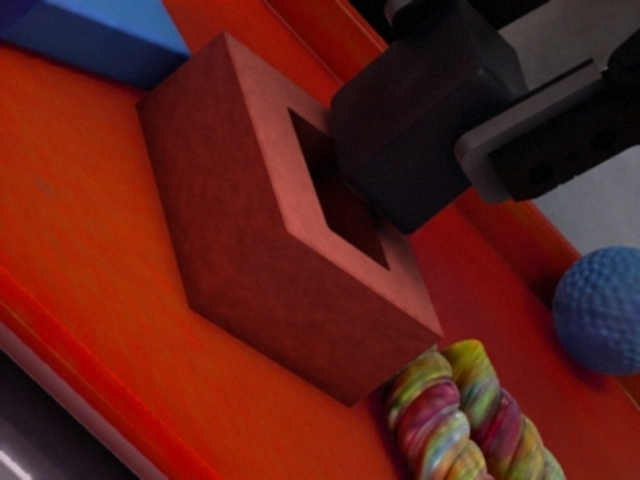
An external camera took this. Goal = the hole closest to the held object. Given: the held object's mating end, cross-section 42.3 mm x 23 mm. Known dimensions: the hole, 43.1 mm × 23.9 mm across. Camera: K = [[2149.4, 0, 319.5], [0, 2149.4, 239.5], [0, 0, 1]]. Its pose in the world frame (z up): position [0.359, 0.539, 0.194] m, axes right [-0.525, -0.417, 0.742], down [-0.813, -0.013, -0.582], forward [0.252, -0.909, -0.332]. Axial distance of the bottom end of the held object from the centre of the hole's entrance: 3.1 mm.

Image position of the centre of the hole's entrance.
[338, 187]
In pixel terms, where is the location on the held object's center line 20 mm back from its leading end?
[426, 117]
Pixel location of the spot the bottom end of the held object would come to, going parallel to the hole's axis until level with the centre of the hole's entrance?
[355, 176]
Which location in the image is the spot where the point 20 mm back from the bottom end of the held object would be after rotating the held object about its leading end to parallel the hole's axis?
[427, 119]
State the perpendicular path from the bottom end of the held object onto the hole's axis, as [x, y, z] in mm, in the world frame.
[-4.1, 15.2, 0.0]
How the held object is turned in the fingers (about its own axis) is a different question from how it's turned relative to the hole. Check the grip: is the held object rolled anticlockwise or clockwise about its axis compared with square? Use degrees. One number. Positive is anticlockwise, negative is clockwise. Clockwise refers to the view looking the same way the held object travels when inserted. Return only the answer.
-19.2
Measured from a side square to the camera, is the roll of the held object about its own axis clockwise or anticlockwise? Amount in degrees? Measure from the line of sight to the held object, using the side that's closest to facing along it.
Anticlockwise, 26.7°
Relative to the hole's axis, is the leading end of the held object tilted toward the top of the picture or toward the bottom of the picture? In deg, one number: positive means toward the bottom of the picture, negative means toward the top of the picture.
1.7
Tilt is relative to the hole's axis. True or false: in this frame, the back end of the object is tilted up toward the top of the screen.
True
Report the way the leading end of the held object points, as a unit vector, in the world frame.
[-0.03, 0.00, -1.00]
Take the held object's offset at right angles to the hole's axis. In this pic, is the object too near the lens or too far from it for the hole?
Too far
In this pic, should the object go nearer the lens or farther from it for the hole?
Nearer
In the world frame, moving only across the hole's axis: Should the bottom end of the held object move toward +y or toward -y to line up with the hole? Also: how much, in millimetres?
+y, 15.2 mm
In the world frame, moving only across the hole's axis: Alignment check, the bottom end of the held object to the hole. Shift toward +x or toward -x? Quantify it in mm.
-x, 4.1 mm
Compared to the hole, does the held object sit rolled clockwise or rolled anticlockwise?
Clockwise
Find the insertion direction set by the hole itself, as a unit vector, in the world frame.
[0.00, 0.00, -1.00]
